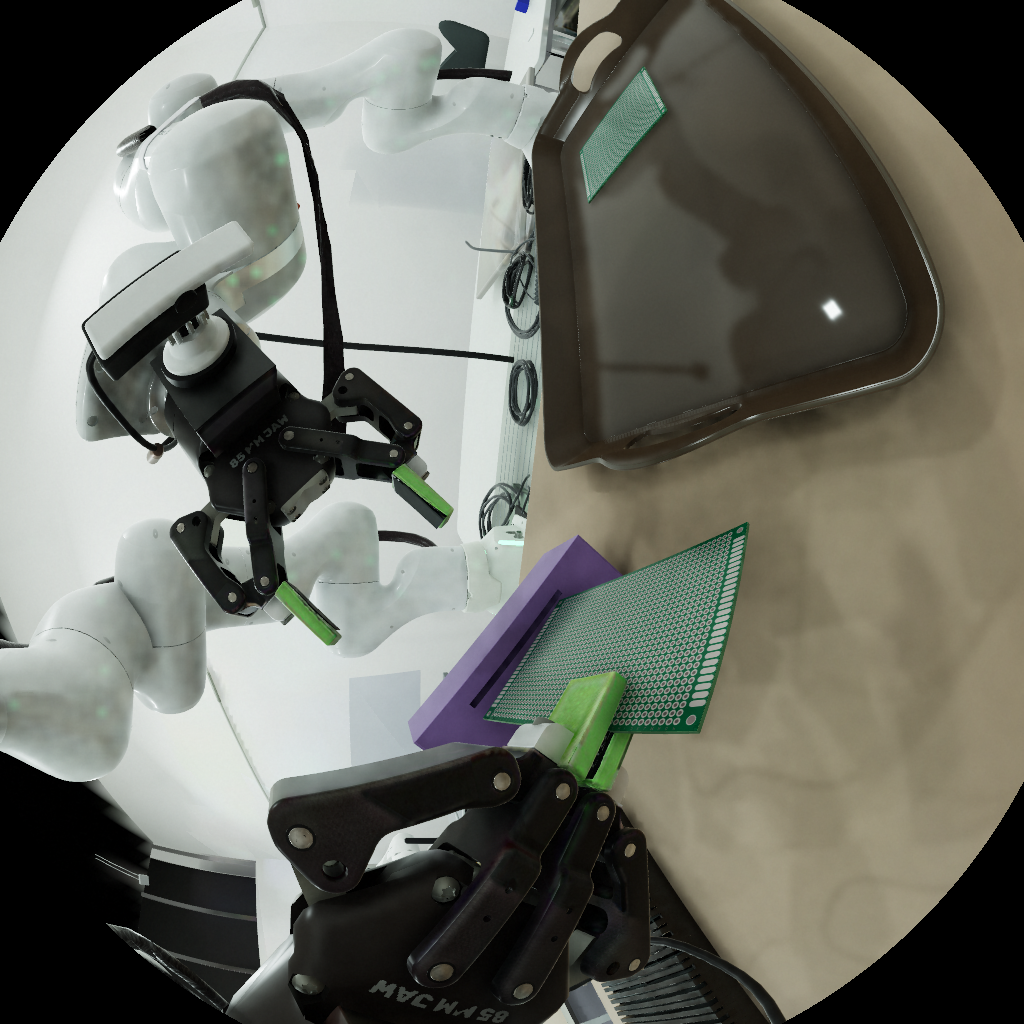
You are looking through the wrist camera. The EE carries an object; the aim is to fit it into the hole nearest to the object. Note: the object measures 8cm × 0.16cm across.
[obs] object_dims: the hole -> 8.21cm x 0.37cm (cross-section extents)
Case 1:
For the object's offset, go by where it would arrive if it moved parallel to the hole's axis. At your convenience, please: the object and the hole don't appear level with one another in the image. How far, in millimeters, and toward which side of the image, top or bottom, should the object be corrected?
Toward the top, 5 mm
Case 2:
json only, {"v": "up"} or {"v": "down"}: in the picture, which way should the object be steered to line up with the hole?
{"v": "up"}
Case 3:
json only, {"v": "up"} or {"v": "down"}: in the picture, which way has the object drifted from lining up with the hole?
{"v": "down"}
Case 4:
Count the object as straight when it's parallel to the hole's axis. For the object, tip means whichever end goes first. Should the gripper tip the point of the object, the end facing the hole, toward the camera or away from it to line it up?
Away from it
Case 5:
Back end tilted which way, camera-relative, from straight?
Away from the camera.
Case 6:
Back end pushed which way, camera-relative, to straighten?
Toward the camera.
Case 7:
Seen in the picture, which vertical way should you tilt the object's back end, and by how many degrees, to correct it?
Down, 7°
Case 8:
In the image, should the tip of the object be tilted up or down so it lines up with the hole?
up
